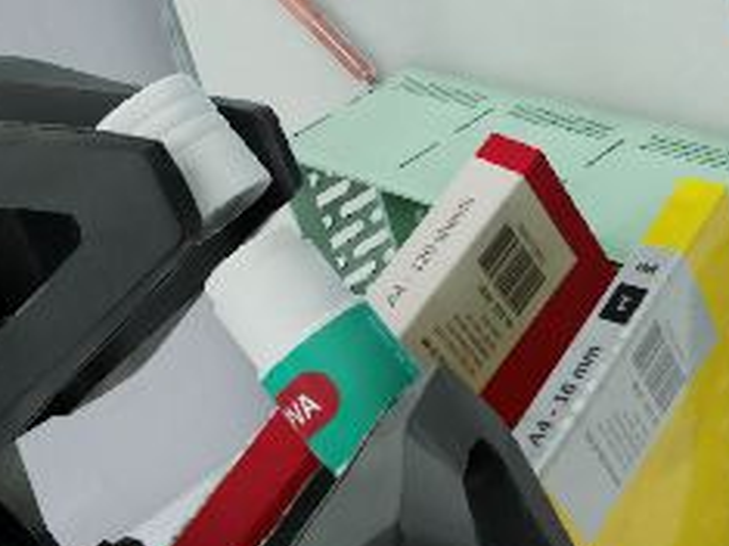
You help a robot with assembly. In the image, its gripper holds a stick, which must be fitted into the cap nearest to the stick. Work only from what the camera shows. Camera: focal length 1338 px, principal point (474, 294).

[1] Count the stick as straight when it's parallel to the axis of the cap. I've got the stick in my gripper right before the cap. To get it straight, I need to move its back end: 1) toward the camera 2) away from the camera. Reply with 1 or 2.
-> 2

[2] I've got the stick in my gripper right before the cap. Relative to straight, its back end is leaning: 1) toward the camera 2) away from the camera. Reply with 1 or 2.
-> 1

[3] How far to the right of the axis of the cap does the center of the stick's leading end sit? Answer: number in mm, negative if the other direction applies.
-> -0.2

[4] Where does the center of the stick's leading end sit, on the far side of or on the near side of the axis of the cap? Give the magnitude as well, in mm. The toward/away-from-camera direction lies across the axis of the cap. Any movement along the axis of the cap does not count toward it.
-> Can't tell exactly from this view: somewhere between 15.0 mm to the near side and 2.0 mm to the near side. I'd look again from closer, or from another side.
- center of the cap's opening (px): (219, 218)
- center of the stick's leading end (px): (246, 255)
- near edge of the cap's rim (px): (213, 211)
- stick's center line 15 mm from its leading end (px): (309, 335)
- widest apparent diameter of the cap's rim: 119 px
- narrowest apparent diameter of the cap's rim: 18 px
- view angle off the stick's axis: 79°
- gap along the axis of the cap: 7.3 mm
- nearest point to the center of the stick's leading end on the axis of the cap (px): (249, 257)
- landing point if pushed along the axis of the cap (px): (214, 215)
